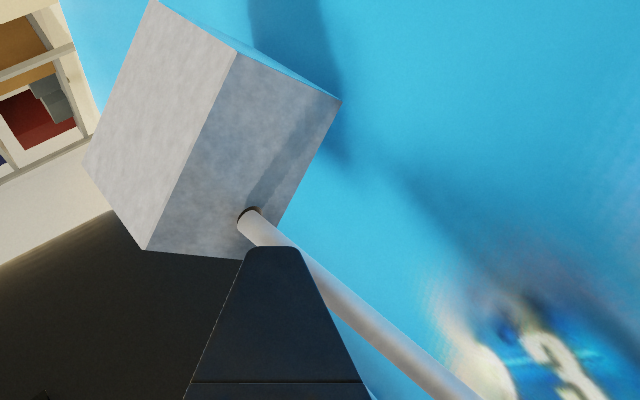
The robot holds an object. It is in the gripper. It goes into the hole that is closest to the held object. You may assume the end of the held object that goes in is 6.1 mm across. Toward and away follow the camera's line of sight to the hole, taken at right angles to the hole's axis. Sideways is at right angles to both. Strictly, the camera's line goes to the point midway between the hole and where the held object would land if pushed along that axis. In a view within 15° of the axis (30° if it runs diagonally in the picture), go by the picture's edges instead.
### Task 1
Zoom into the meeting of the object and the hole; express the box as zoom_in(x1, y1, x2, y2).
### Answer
zoom_in(200, 170, 350, 320)
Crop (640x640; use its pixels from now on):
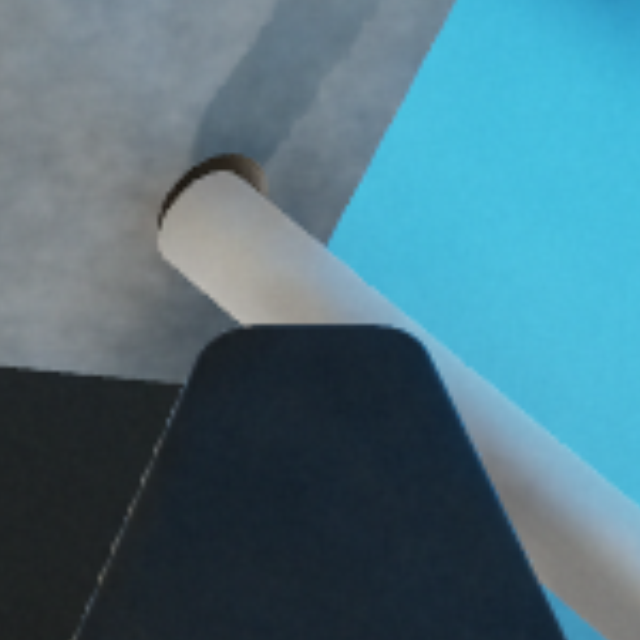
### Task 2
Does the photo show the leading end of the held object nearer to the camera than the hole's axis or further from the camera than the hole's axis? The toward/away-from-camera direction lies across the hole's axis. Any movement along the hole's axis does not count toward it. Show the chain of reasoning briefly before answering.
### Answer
Leading end at (196, 212), hole at (213, 207)
Gap along the axis ≈ 0.8 mm
Pushed straight in, it lands at (188, 204)
Its miss has a component of 19.6 px nearer to the camera
Scale that way ≈ 12.37 px/mm
Offset = 19.6 / 12.37 = 1.6 mm
Final answer: Nearer
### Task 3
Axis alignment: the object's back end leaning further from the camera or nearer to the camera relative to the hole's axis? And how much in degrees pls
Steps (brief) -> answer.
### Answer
Leading end at (196, 212)
30 mm back along its center line: (594, 549)
If it were straight, that would be at (521, 539)
The difference has a component of 75.1 px further from the camera
At about 10.88 px/mm, that's 75.1 / 10.88 = 6.9 mm
Its back end leans asin(6.9 / 30) = 13° that way, so its leading end points nearer to the camera
Final answer: Further, 13°
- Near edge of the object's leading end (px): (176, 191)
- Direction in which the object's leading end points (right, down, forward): [-0.72, -0.55, 0.43]
